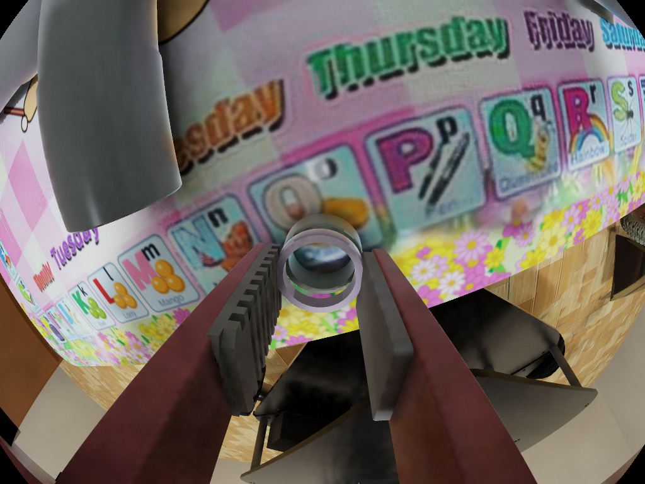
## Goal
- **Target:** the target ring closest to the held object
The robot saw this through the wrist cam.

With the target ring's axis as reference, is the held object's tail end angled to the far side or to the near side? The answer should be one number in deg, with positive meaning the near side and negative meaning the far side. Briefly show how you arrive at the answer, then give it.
If it were straight, the held object would be seen about 34° from end-on
It's seen about 26° from end-on
Its tail end leans 34 - 26 = 8° to the near side, so its leading end points to the far side
So: 8
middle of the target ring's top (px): [321, 262]
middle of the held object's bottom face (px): [320, 269]
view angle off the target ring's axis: 32°
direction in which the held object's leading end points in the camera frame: [0.03, -0.35, 0.94]
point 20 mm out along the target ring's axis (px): [318, 307]
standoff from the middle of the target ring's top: 4.1 mm
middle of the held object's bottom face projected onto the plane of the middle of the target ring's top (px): [320, 261]
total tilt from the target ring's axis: 7°
